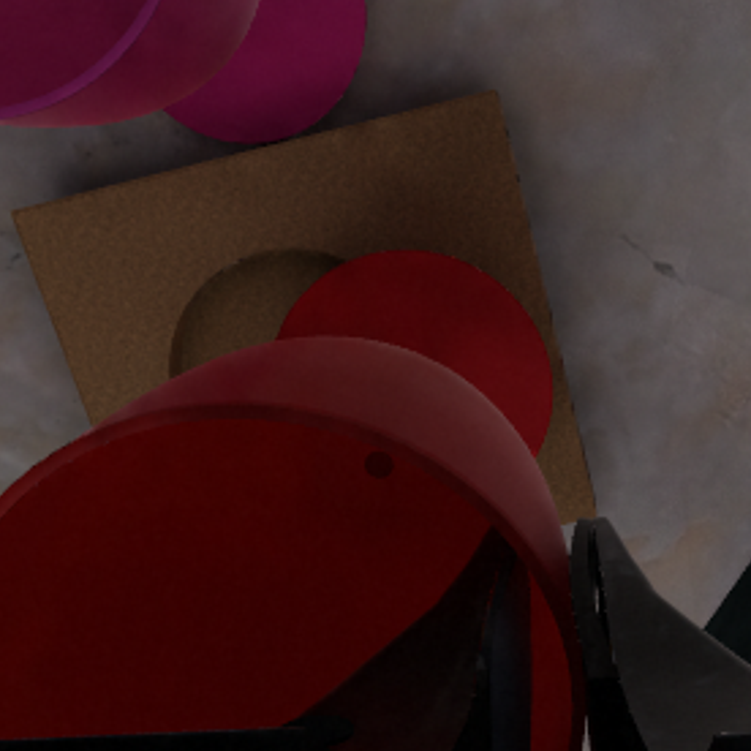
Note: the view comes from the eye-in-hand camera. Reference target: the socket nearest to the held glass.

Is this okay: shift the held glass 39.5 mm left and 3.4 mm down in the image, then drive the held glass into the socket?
Not yet. Swing the held glass's rear end 3 deg up in the image, pivoting on its leading end. Then make that move, and push it straight in.
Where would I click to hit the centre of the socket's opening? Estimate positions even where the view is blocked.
(300, 381)
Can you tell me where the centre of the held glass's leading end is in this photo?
(412, 391)
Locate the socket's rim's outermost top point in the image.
(290, 248)
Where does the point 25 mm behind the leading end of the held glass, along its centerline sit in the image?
(401, 416)
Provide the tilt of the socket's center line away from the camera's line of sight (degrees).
18
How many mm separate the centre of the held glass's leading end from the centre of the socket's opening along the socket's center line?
Unclear at this size: roughly 22 to 56 mm. A closer look would help.
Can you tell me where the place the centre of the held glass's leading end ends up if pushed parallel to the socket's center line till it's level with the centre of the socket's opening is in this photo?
(426, 370)
